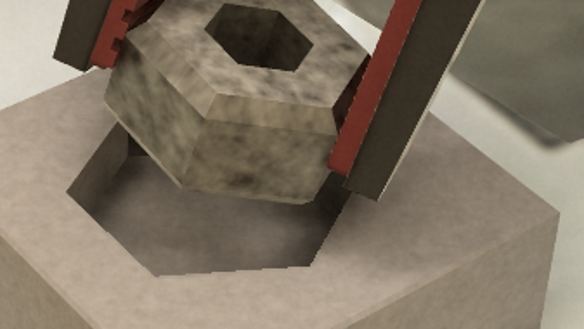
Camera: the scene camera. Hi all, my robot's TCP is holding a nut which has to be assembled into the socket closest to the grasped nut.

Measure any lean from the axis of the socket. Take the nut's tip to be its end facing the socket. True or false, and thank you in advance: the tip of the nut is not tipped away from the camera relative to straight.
True
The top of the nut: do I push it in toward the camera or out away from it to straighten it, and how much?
In toward the camera, 2 degrees
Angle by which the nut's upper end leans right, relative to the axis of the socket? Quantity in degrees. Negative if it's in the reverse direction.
13
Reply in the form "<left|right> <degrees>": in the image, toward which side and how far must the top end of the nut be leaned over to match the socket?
left 13
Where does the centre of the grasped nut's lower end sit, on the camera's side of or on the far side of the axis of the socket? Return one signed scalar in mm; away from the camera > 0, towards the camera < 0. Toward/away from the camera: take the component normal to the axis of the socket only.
2.0
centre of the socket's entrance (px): (215, 182)
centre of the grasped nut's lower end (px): (226, 128)
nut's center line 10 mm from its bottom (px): (247, 69)
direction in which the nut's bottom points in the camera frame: [-0.25, 0.78, 0.57]
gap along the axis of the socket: 7.9 mm
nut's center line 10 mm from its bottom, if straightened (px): (230, 68)
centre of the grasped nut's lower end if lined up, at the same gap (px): (217, 137)
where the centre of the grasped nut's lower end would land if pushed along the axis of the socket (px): (224, 173)
